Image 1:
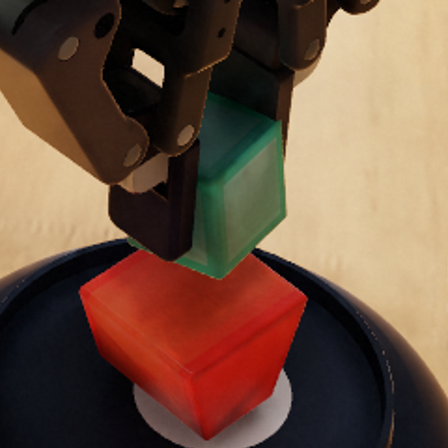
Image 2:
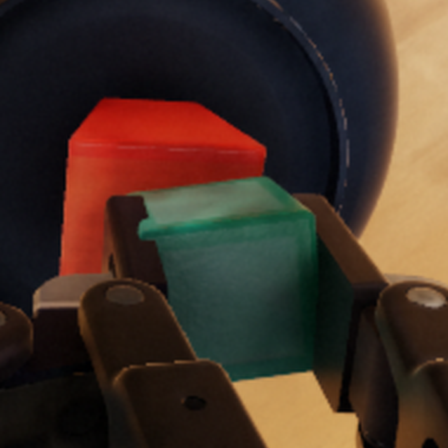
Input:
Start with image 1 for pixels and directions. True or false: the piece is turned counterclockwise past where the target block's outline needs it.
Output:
True
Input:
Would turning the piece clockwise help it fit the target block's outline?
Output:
Yes.
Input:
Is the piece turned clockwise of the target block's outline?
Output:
No.
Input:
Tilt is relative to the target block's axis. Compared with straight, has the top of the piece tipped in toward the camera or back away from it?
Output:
It has tipped 6 degrees back away from the camera.
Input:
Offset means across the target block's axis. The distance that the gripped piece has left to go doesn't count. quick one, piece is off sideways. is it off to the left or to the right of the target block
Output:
to the right
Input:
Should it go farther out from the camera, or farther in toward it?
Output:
Farther in toward the camera, 5.9 mm.
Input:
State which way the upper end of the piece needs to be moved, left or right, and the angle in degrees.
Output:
Right, 9 degrees
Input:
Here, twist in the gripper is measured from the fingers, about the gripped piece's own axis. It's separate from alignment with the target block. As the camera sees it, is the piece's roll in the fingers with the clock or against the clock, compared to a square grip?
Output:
against the clock
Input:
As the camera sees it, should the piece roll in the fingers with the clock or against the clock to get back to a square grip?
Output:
with the clock
